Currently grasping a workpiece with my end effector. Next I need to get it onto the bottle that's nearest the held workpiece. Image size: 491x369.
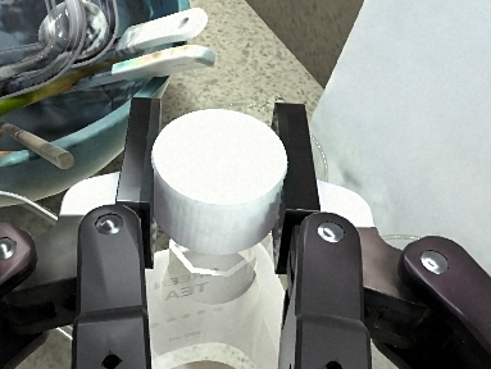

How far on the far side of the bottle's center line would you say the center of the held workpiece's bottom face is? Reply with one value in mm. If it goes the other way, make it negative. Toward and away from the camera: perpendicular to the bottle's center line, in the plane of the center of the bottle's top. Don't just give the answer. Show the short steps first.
Leading end at (215, 202), bottle at (214, 236)
Gap along the axis ≈ 22.6 mm
Pushed straight on, it lands at (211, 251)
Its miss has a component of 16.0 px nearer to the camera
Scale that way ≈ 3.22 px/mm
Offset = 16.0 / 3.22 = 5.0 mm
=> -5.0
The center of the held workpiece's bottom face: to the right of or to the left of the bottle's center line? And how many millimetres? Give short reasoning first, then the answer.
Leading end at (215, 202), bottle at (214, 236)
Gap along the axis ≈ 22.6 mm
Pushed straight on, it lands at (211, 251)
Its miss has a component of 2.0 px to the left
Scale that way ≈ 3.73 px/mm
Offset = 2.0 / 3.73 = 0.5 mm
=> 0.5 mm left
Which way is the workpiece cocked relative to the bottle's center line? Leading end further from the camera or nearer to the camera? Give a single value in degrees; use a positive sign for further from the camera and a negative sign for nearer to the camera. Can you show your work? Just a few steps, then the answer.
Leading end at (215, 202)
10 mm back along its center line: (218, 173)
If it were straight, that would be at (217, 176)
The difference has a component of 3.1 px further from the camera
At about 3.49 px/mm, that's 3.1 / 3.49 = 0.9 mm
Its top leans asin(0.9 / 10) = 5° that way, so its leading end points nearer to the camera
=> -5
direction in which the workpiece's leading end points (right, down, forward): [-0.06, 0.72, 0.69]
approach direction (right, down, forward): [-0.04, 0.66, 0.75]
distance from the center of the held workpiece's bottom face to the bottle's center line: 5.0 mm
